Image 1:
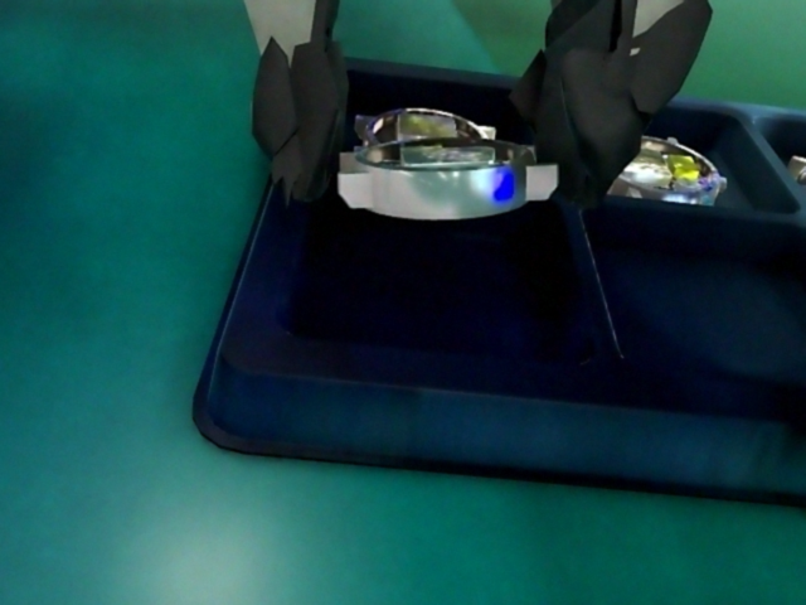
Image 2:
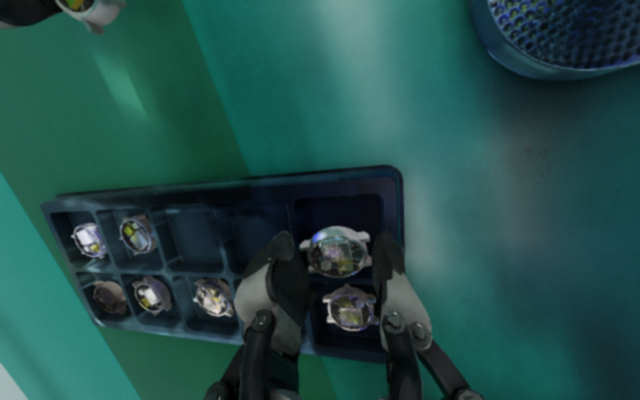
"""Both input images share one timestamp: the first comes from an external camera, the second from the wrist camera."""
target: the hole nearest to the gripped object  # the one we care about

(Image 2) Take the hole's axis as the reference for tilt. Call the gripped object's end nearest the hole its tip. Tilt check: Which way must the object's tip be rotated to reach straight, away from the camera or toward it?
The tip must be rotated 13° away from the camera.
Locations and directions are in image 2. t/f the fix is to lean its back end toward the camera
true
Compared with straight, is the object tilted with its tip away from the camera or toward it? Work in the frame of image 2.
It's tilted with its tip toward the camera.
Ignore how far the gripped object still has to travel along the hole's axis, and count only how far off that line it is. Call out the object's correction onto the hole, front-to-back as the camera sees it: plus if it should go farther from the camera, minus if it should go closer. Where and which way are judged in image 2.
+1.4 mm
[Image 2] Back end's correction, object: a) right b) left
b
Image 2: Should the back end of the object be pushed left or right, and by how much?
Left, 14°
